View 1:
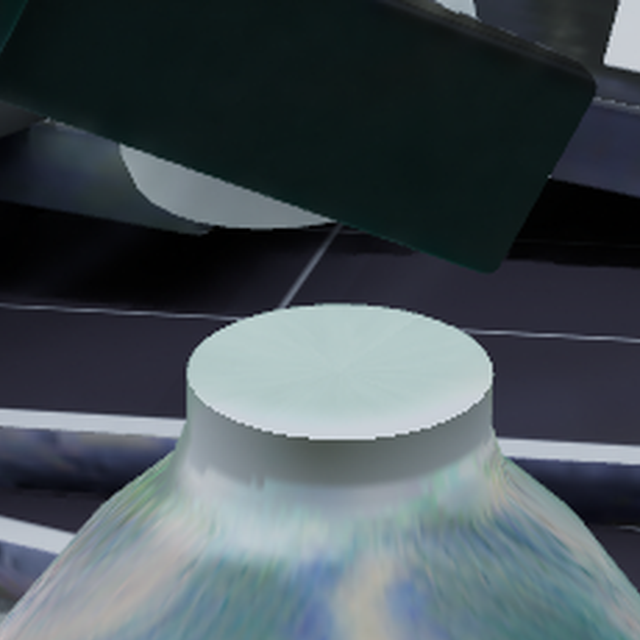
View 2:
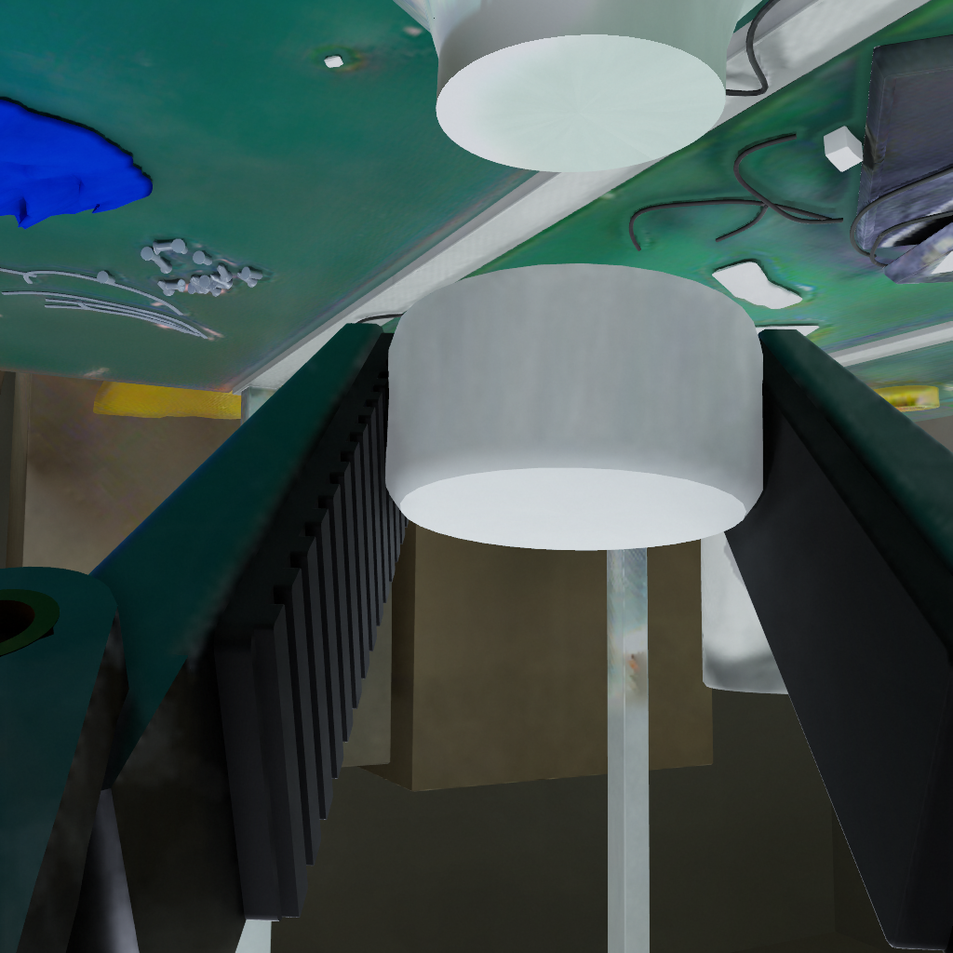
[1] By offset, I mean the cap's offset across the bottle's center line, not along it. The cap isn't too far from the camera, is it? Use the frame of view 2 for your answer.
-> No, it isn't.

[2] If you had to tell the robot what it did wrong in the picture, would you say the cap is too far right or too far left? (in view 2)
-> I'd say it's too far left.

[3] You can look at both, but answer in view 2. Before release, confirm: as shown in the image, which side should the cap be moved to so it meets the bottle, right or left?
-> Right

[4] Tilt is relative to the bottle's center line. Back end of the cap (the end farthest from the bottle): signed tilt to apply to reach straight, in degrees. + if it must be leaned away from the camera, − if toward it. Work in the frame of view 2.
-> 9°
